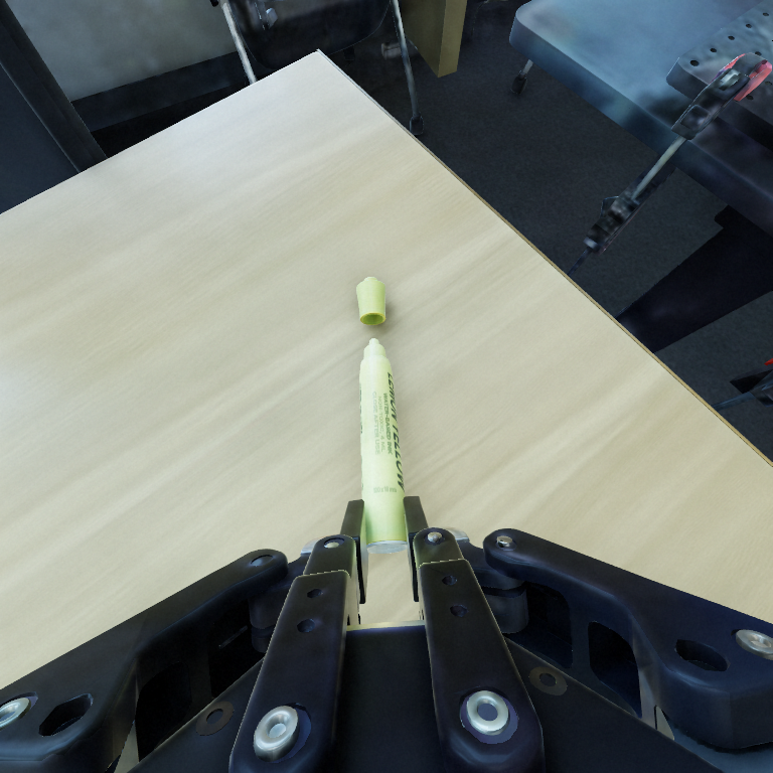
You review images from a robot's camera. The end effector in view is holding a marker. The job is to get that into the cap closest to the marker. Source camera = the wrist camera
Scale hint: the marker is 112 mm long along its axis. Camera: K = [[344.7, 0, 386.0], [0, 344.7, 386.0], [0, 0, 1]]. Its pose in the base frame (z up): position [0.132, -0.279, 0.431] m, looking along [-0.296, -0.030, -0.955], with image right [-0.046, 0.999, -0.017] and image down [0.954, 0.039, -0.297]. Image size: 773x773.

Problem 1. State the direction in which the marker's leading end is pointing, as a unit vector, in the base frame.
[-0.94, -0.12, -0.32]

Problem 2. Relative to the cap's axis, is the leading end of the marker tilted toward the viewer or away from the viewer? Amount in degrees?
19.0 degrees away

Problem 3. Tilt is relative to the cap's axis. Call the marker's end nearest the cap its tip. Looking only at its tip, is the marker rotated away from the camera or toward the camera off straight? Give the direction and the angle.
Away from the camera, 19.0°

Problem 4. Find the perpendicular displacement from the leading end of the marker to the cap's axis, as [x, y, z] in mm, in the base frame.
[0.0, 0.0, -8.7]

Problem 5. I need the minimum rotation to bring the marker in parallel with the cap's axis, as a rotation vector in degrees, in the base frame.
[-2, 19, -1]

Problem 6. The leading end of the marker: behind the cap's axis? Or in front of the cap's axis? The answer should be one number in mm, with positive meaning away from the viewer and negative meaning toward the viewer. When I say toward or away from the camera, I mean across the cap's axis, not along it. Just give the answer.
-8.7

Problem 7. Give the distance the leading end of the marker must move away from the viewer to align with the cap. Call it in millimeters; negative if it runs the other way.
+8.7

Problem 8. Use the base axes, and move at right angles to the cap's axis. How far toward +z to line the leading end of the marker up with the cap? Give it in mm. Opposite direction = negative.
-8.7

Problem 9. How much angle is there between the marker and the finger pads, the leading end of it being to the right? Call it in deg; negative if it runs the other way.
+0.5

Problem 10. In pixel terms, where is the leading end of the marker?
x=373, y=339

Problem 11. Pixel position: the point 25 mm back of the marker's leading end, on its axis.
x=375, y=372

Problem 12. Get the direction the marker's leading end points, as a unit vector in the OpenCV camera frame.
[-0.07, -0.80, 0.59]

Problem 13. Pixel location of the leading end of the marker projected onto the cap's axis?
x=374, y=345

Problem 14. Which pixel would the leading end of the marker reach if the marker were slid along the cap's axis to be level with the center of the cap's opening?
x=372, y=312
